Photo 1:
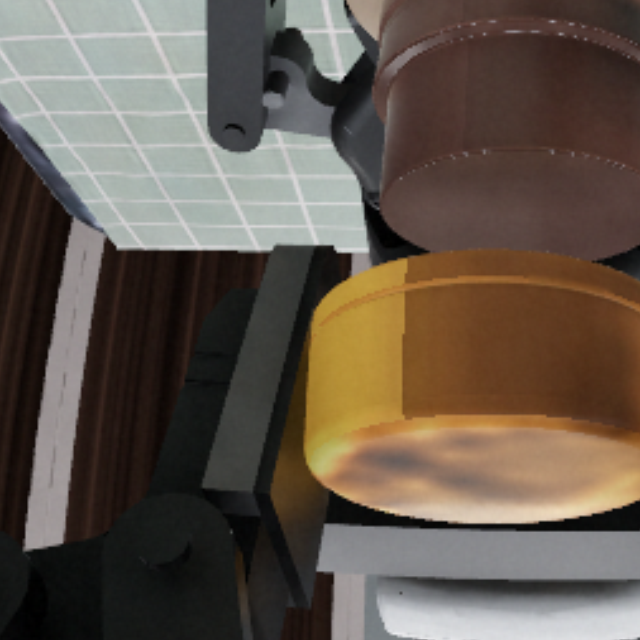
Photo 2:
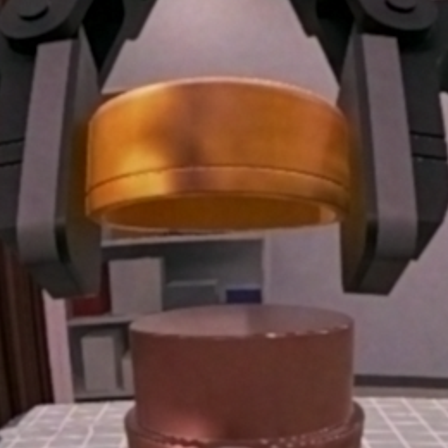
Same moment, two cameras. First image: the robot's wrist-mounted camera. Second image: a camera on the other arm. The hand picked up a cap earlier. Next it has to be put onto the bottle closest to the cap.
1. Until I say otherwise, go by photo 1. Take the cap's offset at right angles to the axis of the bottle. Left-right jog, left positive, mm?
-3.3 mm

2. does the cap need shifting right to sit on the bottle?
yes

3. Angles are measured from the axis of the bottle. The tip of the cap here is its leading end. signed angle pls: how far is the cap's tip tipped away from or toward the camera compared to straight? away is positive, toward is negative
+8°

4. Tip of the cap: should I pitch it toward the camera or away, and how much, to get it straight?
Toward, 8°

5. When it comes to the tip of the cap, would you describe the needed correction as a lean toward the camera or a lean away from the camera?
Toward

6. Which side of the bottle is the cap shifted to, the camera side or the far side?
The camera side, 2.9 mm.

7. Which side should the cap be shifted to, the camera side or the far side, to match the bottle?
The far side, 2.9 mm.
